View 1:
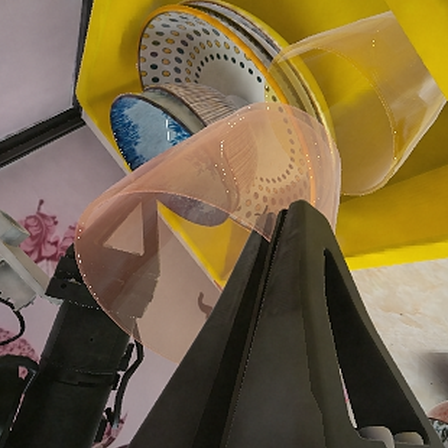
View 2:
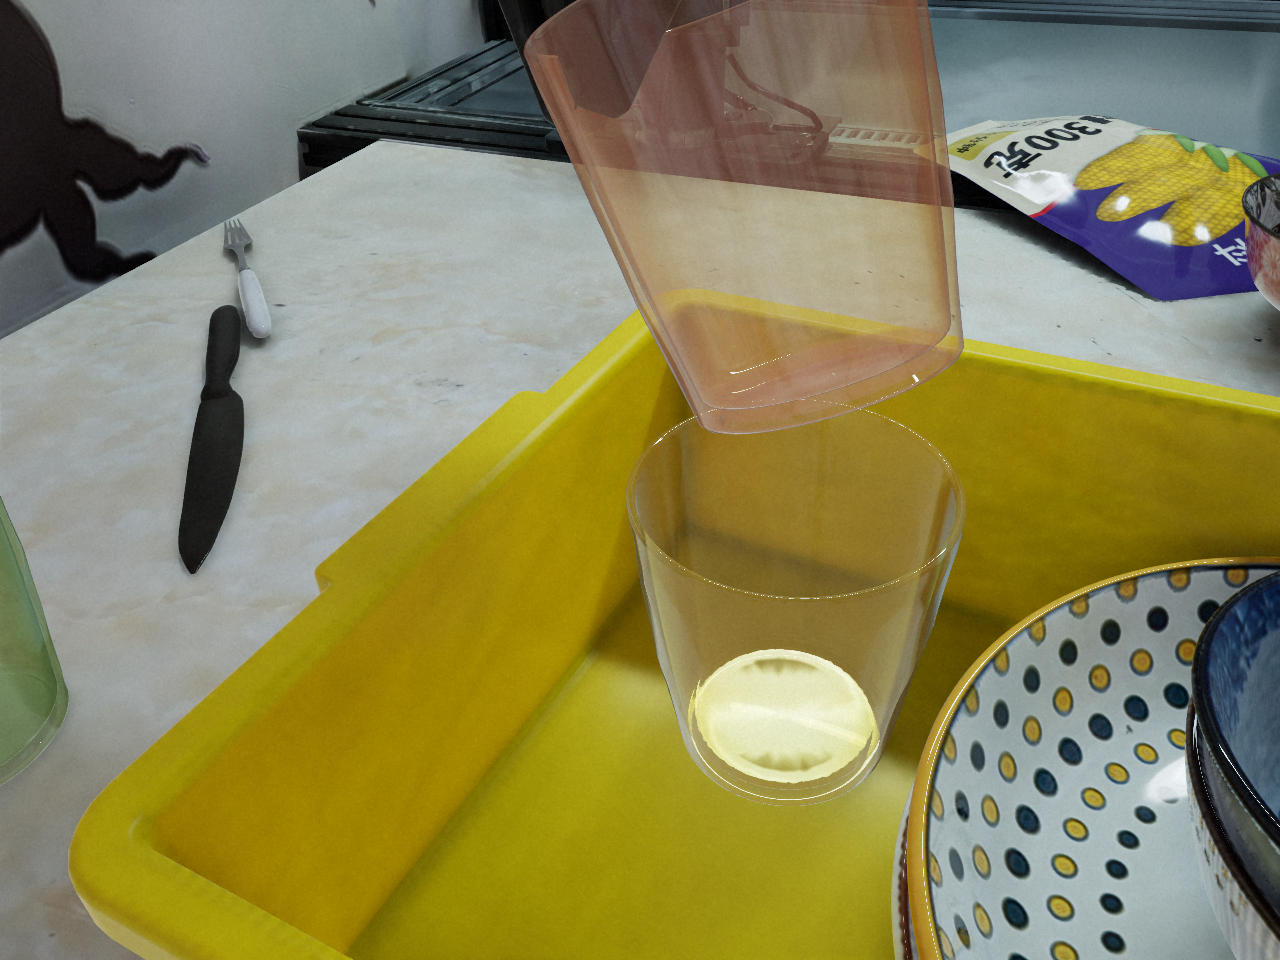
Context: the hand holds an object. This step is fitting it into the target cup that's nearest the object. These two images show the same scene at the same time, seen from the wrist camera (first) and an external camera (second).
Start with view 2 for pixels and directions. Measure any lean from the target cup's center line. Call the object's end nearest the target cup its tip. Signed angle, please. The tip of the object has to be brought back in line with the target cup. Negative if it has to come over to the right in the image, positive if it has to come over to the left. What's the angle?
19°
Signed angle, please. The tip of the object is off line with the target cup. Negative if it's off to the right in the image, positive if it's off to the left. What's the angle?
-19°
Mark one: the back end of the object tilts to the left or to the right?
left
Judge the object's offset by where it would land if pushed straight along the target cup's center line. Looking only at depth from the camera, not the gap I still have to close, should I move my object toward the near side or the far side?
Toward the far side.
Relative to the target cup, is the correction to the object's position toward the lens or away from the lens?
Away from the lens
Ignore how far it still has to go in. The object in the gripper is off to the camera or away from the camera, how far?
To the camera, 1 mm.
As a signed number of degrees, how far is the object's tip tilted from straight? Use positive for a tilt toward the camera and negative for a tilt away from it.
+19°
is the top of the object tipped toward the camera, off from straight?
no
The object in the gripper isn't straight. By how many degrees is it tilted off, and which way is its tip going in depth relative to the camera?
19°, tip toward the camera
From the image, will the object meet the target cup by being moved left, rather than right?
Yes
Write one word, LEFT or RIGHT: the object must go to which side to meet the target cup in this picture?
LEFT
